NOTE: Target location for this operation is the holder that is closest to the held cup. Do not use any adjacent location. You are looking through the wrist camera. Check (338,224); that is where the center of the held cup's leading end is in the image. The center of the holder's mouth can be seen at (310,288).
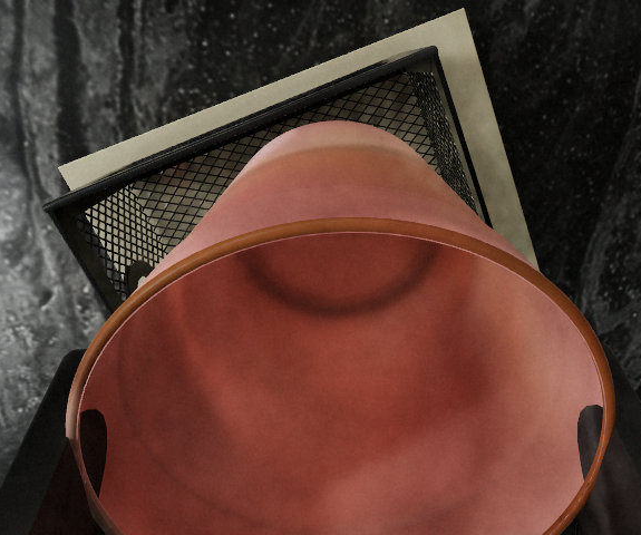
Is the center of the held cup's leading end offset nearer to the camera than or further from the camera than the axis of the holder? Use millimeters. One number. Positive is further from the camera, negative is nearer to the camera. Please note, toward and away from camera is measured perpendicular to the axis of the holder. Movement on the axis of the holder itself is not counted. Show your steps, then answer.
Leading end at (338,224), holder at (310,288)
Gap along the axis ≈ 5.1 mm
Pushed straight in, it lands at (337,219)
Its miss has a component of 68.2 px nearer to the camera
Scale that way ≈ 3.36 px/mm
Offset = 68.2 / 3.36 = 20.3 mm
Answer: -20.3

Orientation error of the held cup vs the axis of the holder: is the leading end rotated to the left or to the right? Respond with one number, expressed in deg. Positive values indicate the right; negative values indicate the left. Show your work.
Leading end at (338,224)
50 mm back along its center line: (342,331)
If it were straight, that would be at (347,295)
The difference has a component of 5.0 px to the left
At about 5.34 px/mm, that's 5.0 / 5.34 = 0.9 mm
Its rear end leans asin(0.9 / 50) = 1° that way, so its leading end points to the right
Answer: 1

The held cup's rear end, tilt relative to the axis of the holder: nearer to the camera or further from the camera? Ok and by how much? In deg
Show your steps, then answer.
Leading end at (338,224)
50 mm back along its center line: (342,331)
If it were straight, that would be at (347,295)
The difference has a component of 37.2 px further from the camera
At about 4.87 px/mm, that's 37.2 / 4.87 = 7.6 mm
Its rear end leans asin(7.6 / 50) = 9° that way, so its leading end points nearer to the camera
Answer: Further, 9°

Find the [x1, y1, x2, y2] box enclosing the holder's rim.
[50, 53, 528, 474]

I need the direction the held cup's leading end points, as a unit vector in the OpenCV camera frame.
[-0.07, -0.48, 0.88]

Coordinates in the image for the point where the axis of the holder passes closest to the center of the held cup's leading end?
(310,295)

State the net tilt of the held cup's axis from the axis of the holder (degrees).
9°
